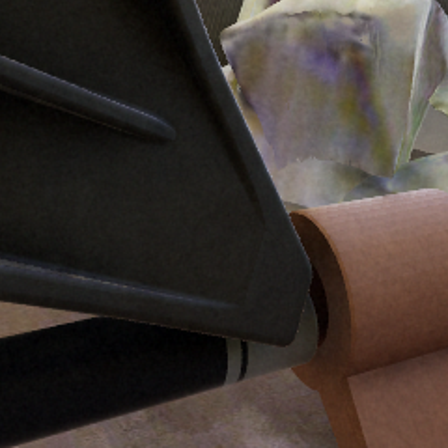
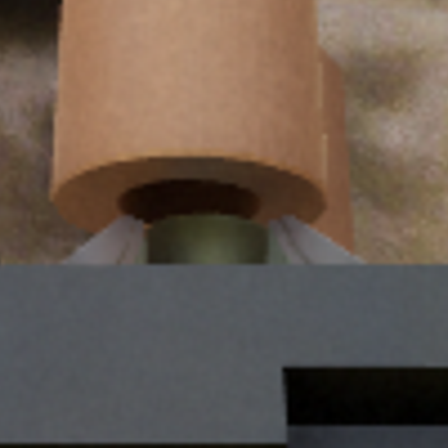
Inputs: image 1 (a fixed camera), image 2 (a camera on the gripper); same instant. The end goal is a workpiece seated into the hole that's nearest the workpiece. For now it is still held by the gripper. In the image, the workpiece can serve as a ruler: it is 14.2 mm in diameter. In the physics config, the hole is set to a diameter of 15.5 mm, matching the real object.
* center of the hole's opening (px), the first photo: (304, 301)
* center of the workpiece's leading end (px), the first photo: (304, 316)
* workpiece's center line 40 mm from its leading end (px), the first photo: (43, 382)
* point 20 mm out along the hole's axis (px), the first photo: (187, 328)
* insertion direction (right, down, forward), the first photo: [0.84, -0.08, 0.54]
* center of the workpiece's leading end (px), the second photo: (206, 222)
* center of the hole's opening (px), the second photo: (189, 204)
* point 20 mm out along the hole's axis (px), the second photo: (190, 417)
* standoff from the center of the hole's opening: 1.2 mm
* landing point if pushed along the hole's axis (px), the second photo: (206, 210)
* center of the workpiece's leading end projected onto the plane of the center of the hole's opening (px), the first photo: (310, 314)
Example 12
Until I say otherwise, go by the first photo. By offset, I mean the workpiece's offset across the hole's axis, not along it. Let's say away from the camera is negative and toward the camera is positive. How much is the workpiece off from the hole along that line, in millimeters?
+1.2 mm
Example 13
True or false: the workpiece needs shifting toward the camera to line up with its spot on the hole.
False
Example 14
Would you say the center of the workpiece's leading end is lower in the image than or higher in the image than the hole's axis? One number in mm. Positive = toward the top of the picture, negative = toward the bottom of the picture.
-2.3
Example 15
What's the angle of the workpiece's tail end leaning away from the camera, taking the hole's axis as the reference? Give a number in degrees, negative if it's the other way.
0
